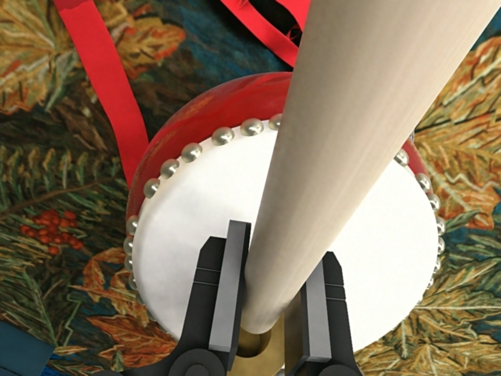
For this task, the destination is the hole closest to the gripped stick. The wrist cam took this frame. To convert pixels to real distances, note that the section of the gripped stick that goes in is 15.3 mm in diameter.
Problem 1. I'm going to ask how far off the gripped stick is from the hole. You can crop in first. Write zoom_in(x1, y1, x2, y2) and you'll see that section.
zoom_in(200, 226, 350, 376)
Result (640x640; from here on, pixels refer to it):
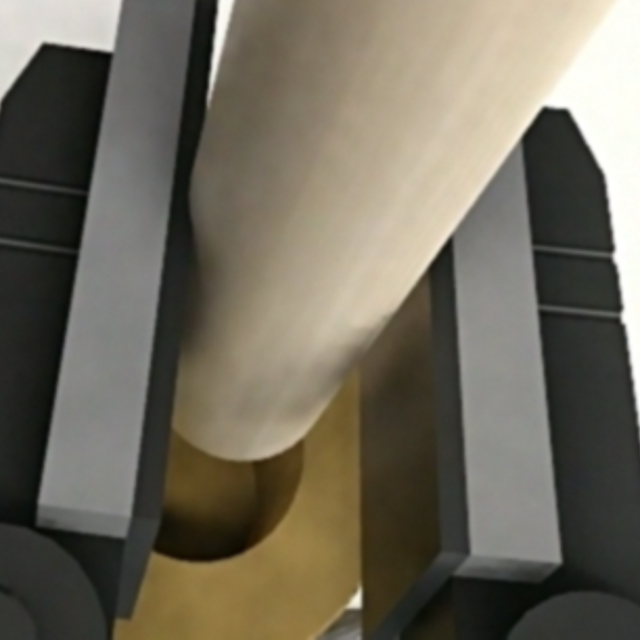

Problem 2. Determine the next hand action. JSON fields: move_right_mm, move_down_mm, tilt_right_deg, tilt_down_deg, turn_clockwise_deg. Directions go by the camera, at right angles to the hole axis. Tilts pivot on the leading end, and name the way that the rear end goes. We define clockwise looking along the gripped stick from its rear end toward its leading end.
{"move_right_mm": -2.0, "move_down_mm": 3.9, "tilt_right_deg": 6, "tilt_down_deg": -2, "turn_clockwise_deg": 0}
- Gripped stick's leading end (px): [237, 369]
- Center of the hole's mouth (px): [196, 439]
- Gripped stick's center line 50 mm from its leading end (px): [354, 112]
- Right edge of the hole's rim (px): [304, 446]
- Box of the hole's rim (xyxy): [86, 327, 304, 562]
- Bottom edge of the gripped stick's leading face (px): [238, 465]
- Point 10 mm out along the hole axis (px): [222, 404]
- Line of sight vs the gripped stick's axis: 17°
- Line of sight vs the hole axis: 19°
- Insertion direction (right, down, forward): [-0.22, 0.60, 0.77]

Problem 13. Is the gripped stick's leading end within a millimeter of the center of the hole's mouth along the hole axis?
No
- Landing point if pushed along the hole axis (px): [219, 394]
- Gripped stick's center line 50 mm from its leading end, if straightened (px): [443, 88]
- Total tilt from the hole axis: 6°
